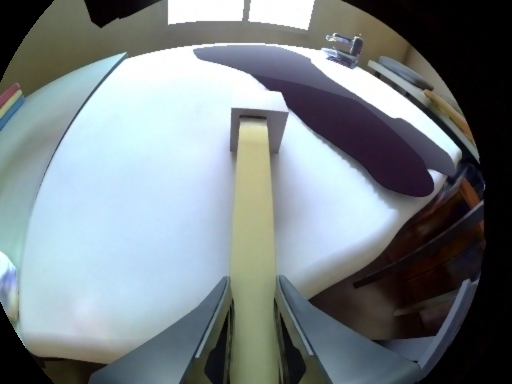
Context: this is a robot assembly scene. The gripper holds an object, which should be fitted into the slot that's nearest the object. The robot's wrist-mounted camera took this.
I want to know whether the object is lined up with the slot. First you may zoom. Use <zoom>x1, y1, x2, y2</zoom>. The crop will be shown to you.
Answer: <zoom>200, 100, 300, 200</zoom>
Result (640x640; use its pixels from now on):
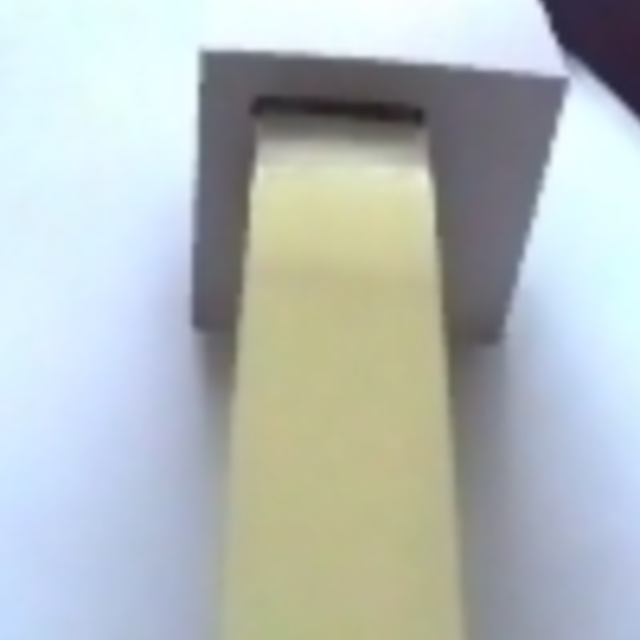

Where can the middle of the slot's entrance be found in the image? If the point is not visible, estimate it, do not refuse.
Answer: [338, 112]

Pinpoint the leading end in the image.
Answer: [343, 125]

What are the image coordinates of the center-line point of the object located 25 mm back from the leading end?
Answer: [342, 222]

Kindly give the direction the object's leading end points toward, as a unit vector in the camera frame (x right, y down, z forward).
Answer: [0.00, -0.82, 0.58]

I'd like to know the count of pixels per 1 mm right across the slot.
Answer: 6.4

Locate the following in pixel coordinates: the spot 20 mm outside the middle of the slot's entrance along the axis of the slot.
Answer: [345, 182]

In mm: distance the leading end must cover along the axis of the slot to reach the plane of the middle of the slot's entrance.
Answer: 4.3 mm

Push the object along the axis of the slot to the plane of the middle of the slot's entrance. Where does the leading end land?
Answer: [342, 111]

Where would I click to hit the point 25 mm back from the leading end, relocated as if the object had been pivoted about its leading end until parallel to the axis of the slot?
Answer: [352, 218]

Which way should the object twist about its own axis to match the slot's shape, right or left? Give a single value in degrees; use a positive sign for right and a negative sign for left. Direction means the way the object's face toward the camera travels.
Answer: +0.3

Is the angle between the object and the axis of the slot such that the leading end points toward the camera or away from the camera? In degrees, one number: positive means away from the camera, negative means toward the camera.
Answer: -1.1

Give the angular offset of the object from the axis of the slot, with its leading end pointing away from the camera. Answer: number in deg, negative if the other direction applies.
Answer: -1.1

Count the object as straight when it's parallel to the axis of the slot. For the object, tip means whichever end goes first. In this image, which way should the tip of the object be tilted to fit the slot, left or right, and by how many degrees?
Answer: Left, 3.2 degrees

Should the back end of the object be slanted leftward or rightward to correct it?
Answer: It should be slanted rightward.
